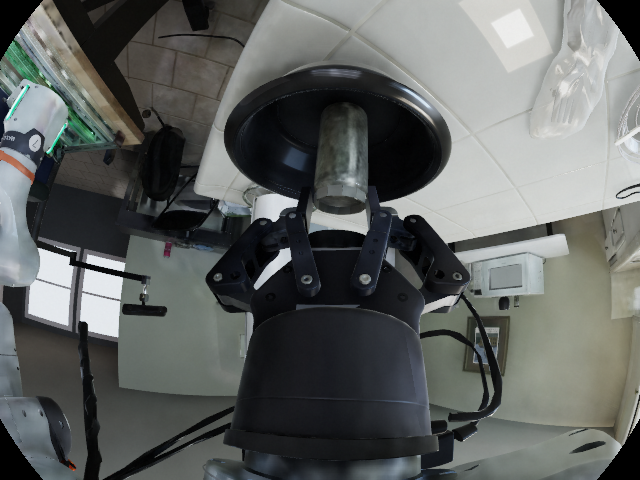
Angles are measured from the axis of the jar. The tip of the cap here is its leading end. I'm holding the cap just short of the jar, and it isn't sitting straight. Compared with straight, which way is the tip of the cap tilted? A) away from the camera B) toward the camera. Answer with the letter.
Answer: A
